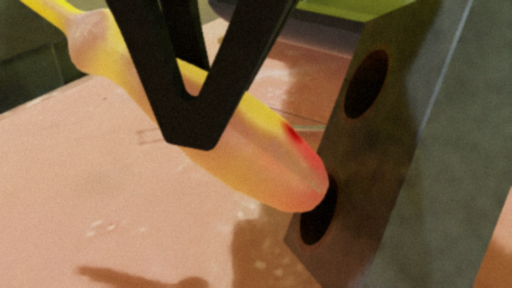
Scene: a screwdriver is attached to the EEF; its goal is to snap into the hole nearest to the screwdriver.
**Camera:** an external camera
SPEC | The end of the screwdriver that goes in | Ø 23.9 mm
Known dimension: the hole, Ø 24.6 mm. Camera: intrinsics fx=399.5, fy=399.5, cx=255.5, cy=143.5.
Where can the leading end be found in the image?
x=321, y=198
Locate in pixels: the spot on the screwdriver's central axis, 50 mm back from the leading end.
x=194, y=108
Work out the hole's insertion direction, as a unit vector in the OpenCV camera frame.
[0.91, 0.34, 0.23]
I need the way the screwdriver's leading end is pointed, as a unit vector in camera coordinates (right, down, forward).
[0.81, 0.58, 0.07]
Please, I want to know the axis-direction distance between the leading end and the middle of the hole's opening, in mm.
1.0 mm
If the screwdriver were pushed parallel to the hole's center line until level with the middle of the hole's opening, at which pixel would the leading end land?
x=323, y=199
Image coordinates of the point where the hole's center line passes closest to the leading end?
x=314, y=207
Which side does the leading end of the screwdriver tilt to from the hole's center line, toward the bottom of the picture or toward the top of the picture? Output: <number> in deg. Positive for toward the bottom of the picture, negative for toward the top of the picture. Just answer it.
15.7
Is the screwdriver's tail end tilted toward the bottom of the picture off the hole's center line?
No
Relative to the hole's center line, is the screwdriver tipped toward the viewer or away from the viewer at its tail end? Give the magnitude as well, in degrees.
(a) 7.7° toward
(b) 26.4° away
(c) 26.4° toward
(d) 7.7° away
d
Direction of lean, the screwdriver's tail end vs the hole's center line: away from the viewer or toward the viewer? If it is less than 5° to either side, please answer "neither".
Away
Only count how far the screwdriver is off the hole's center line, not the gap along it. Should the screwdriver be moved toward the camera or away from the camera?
away from the camera
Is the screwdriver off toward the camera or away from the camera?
toward the camera
